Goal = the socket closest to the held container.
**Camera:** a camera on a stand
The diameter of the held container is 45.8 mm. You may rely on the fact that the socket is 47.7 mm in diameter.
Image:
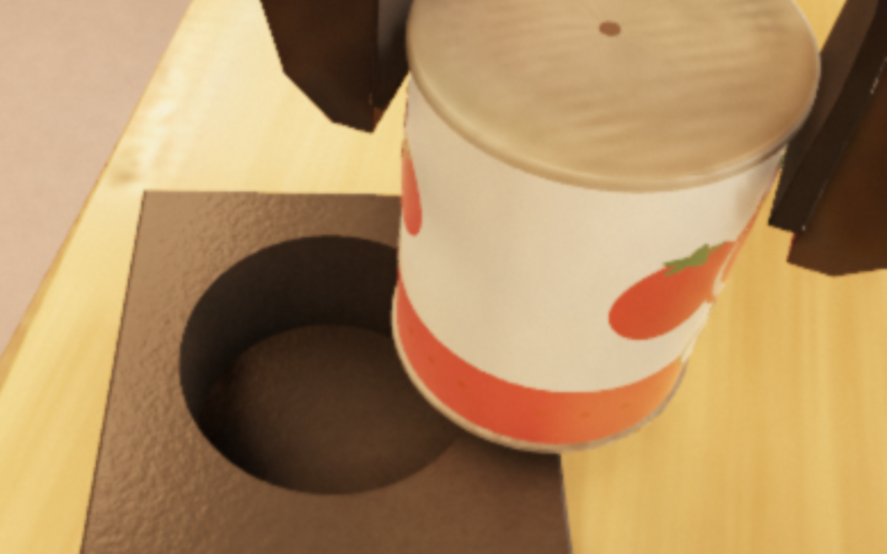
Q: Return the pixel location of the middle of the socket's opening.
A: x=330, y=353

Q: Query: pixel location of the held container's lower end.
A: x=536, y=324

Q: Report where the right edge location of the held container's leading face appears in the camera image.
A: x=687, y=346

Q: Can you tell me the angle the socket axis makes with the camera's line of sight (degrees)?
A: 32.2°

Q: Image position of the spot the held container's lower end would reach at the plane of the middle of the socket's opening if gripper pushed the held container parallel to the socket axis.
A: x=534, y=331

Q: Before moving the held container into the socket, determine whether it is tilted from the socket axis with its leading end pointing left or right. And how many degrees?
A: right, 1.6°

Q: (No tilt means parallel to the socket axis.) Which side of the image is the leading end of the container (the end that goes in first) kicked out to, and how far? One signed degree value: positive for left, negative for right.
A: -1.6°

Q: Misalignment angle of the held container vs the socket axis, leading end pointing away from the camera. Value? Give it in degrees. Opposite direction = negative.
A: -0.5

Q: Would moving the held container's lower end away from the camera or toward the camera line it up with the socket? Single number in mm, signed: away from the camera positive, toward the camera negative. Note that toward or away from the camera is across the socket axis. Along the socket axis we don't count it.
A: -10.5

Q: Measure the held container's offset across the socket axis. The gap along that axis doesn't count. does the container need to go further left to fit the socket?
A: yes
